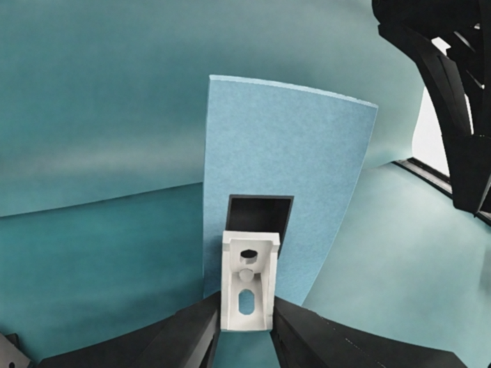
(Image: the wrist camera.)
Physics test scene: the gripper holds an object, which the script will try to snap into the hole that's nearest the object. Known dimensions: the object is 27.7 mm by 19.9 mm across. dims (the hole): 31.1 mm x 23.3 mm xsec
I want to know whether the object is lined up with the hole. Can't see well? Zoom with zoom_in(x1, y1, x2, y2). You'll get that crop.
zoom_in(130, 140, 350, 360)
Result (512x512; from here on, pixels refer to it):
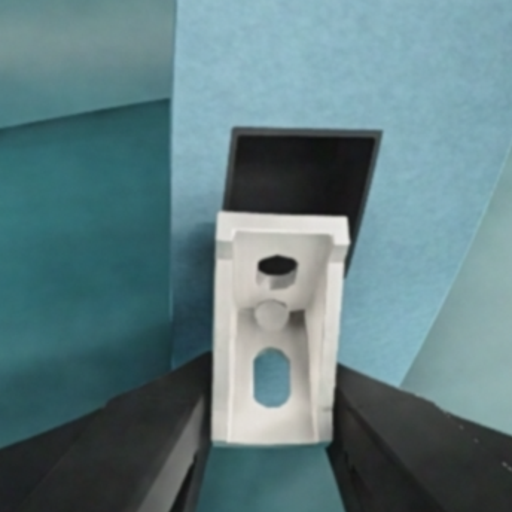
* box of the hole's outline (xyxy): [220, 134, 379, 278]
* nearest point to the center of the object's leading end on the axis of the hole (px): (302, 240)

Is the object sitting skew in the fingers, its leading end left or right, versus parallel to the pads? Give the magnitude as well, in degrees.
0 deg
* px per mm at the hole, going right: 6.0

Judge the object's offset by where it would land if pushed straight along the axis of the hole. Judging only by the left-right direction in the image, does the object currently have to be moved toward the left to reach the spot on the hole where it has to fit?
No

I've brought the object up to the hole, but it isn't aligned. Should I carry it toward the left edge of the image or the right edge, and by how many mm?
The right edge, 5 mm

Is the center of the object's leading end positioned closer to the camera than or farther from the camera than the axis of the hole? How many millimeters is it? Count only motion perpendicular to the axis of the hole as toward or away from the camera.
farther, 4 mm
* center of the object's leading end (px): (275, 264)
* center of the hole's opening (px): (294, 214)
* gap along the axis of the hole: 6 mm

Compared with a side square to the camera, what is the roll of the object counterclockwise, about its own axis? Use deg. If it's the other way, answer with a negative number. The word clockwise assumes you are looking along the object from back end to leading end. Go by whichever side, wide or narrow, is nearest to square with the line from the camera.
-5
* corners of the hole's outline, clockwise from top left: (233, 134), (379, 137), (342, 274), (220, 278)

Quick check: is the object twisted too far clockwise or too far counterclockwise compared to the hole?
counterclockwise
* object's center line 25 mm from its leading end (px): (276, 411)
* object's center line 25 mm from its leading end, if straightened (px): (303, 396)

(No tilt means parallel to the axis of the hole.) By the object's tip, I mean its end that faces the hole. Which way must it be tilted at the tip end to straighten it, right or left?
left

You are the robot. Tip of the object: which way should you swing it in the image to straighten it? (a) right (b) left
b

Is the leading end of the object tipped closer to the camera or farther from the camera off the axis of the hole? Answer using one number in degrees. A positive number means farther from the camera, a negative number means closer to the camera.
-11

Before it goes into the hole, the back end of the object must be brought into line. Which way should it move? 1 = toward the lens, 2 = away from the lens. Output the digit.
1
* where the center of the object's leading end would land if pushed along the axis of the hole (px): (269, 238)
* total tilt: 14 deg
